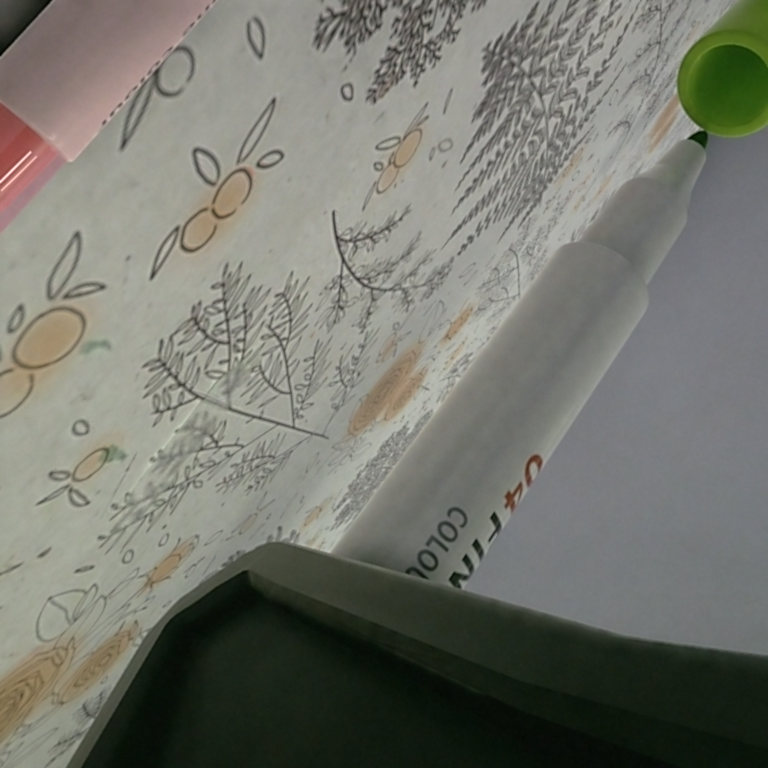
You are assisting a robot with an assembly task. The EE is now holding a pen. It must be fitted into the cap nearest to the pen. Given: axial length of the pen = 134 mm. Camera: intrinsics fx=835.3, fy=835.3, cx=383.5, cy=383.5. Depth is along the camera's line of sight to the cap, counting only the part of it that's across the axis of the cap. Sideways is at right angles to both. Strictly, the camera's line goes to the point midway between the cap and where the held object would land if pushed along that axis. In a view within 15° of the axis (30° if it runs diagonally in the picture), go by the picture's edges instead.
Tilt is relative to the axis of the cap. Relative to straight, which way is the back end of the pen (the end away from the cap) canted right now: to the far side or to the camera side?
Far side

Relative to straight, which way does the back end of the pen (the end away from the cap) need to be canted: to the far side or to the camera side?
Camera side

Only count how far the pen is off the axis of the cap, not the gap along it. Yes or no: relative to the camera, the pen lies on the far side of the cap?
Yes

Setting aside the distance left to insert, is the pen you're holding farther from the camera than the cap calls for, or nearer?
Farther
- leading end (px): (704, 132)
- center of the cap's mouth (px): (728, 86)
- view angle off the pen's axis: 42 degrees
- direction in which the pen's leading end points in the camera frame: [0.57, -0.72, 0.38]
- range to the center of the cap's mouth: 9.7 cm
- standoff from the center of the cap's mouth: 0.6 mm
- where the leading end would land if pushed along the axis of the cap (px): (707, 129)
